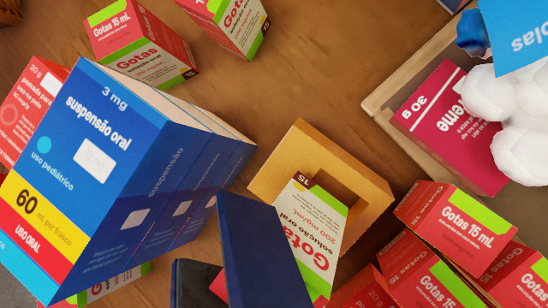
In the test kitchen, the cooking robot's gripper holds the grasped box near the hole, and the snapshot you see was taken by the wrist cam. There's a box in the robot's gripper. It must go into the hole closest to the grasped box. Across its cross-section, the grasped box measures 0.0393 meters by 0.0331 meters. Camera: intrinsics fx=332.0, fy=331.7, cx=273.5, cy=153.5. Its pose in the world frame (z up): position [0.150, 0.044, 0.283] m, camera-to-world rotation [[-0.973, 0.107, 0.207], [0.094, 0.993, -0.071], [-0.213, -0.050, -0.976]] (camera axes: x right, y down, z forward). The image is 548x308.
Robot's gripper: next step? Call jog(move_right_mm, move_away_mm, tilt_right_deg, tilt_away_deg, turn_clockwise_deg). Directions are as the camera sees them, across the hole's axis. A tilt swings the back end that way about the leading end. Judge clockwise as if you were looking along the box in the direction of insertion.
jog(13.3, 2.3, 6, -1, 1)

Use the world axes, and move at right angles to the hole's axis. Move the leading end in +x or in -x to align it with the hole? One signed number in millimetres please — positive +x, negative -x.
-12

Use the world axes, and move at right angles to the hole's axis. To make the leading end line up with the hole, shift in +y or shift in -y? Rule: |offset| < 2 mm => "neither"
+y

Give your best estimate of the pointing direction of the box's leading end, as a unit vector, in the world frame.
[-0.12, -0.28, -0.95]

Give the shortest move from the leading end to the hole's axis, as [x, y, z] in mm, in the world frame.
[-12.4, 5.3, -1.5]

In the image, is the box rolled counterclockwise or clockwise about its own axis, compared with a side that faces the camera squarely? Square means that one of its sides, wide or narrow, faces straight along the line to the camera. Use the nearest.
clockwise

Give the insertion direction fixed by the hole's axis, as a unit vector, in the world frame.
[-0.01, -0.30, -0.95]

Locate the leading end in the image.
(308, 207)

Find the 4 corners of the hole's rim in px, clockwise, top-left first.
(320, 167), (369, 203), (337, 239), (290, 204)

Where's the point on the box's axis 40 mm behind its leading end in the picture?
(293, 237)

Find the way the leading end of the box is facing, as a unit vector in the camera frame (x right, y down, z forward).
[0.29, -0.25, 0.92]

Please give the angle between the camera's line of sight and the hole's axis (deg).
23 degrees

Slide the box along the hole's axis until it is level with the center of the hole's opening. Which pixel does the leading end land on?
(310, 198)

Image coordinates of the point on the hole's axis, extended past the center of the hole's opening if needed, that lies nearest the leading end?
(328, 214)
